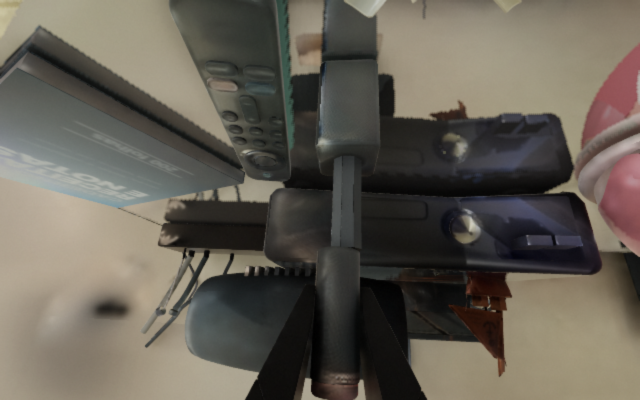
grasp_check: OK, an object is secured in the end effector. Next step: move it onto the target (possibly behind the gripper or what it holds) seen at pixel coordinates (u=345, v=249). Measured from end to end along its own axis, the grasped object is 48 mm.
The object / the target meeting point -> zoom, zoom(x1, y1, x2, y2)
zoom(270, 220, 440, 390)
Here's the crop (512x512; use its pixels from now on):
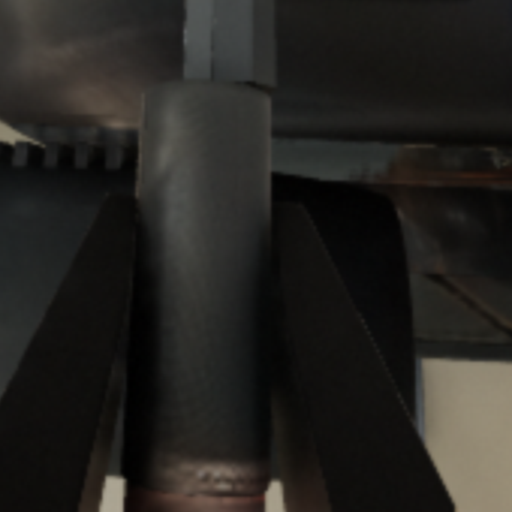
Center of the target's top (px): (228, 88)
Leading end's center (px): (206, 99)
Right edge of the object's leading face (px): (270, 102)
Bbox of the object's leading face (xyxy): [142, 79, 270, 117]
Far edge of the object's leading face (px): (206, 117)
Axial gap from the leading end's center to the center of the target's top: 1.7 mm
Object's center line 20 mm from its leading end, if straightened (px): (201, 259)
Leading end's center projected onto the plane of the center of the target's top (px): (206, 86)

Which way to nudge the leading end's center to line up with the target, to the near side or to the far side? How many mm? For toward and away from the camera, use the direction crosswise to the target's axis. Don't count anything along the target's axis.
Unclear from this view: somewhere between 4.0 mm to the near side and 7.0 mm to the far side. I'd look again from closer, or from another side.

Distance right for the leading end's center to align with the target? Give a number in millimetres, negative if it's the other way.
+3.0

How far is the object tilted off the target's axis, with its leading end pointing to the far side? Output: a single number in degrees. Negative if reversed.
+9
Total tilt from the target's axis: 9°
